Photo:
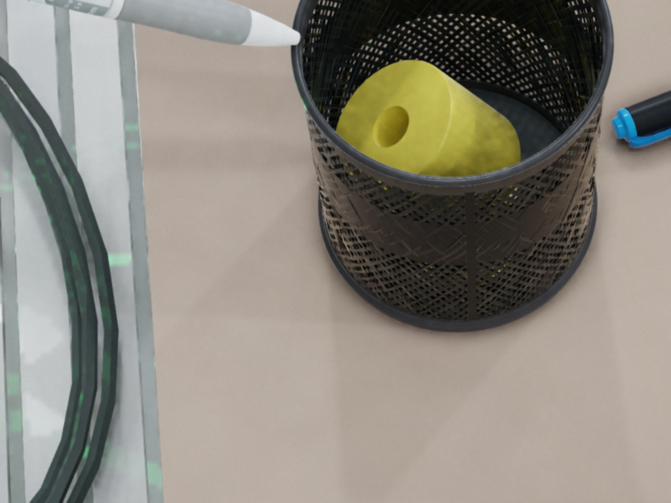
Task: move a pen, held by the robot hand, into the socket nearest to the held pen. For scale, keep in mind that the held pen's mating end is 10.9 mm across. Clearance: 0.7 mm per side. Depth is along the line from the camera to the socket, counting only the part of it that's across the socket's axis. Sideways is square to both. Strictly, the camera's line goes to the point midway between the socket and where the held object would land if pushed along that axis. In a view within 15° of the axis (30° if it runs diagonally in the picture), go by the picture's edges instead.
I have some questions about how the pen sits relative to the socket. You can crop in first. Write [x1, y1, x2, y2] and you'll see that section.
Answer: [130, 0, 520, 390]
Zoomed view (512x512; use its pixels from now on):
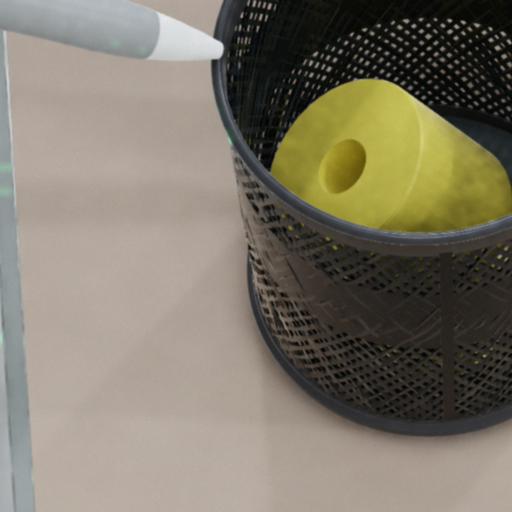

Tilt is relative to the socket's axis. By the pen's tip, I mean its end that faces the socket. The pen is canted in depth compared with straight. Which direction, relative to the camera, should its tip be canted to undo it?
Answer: Away from the camera

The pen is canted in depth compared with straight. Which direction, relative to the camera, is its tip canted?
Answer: Toward the camera

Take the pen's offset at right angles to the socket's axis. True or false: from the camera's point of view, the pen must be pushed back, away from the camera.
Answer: False

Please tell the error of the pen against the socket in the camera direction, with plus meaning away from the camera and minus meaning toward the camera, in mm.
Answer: +4.1 mm

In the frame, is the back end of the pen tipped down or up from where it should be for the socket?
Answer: down

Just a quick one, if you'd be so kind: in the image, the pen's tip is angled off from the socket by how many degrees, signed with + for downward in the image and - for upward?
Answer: -19°
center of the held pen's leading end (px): [220, 50]
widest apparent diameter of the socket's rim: 60 px
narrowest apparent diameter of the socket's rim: 41 px
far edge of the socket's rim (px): [325, 154]
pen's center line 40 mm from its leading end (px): [34, 8]
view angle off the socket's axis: 46 deg
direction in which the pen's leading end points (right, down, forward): [0.87, 0.15, 0.48]
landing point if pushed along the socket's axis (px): [345, 136]
